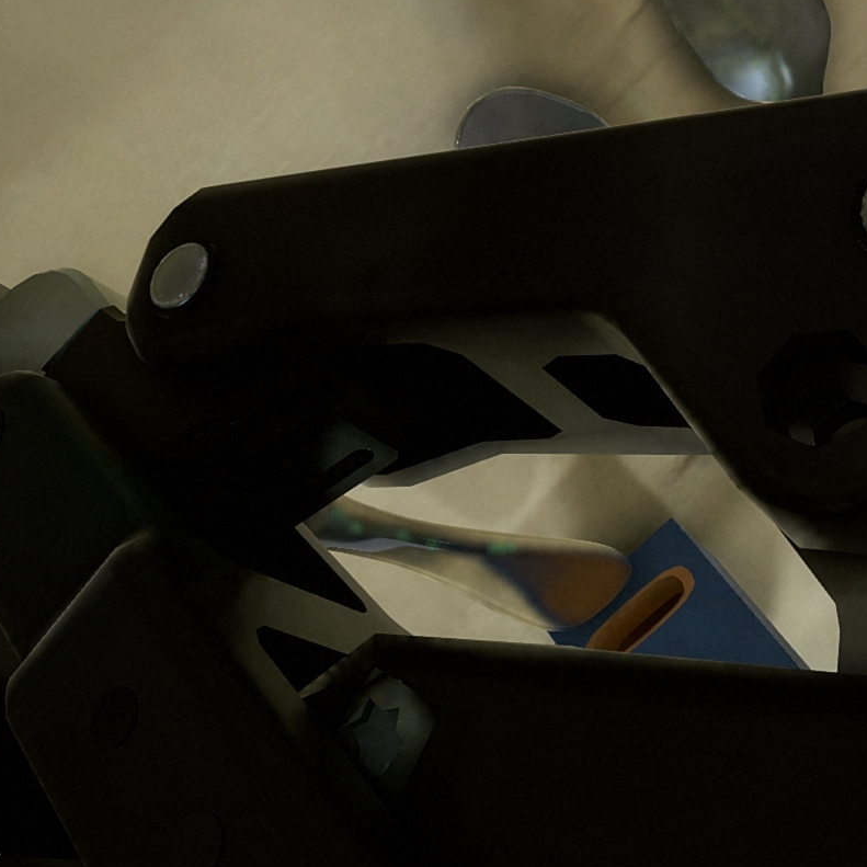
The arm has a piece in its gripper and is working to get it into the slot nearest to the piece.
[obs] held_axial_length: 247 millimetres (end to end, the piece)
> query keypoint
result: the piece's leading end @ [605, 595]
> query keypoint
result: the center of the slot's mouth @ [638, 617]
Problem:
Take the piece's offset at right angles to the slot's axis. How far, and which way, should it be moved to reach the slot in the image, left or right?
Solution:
7 mm right
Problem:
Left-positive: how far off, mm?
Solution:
7 mm
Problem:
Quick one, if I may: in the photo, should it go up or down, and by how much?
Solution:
Down, 5 mm
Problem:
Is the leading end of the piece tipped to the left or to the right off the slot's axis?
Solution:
Right
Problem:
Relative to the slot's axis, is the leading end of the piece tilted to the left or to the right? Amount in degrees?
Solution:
Right, 2°
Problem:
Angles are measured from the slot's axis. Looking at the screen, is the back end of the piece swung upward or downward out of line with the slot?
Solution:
downward
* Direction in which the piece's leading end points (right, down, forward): [0.42, 0.29, 0.86]
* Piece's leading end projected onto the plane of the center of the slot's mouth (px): [610, 598]
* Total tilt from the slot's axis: 8°
